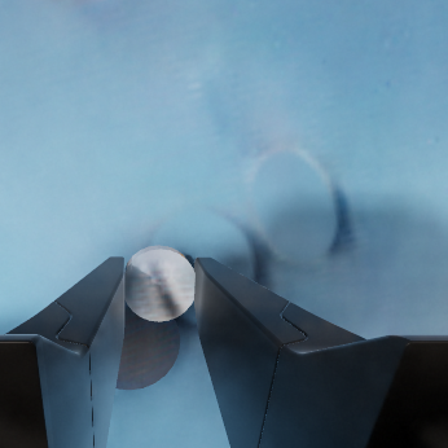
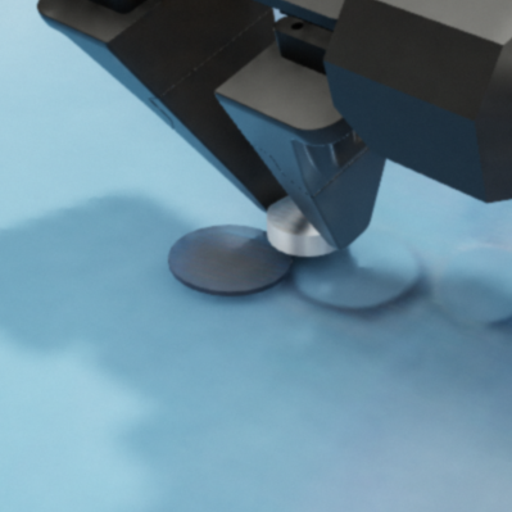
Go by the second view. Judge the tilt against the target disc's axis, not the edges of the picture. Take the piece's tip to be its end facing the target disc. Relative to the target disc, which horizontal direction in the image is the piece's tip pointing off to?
Right

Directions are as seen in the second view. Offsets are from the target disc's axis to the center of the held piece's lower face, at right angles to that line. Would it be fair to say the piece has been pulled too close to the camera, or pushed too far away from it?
pushed

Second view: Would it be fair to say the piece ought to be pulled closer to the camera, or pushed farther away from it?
pulled

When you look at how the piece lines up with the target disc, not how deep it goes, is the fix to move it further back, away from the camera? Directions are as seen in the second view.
No

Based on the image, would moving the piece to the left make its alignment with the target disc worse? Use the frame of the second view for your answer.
No

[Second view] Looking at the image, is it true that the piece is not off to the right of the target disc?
No
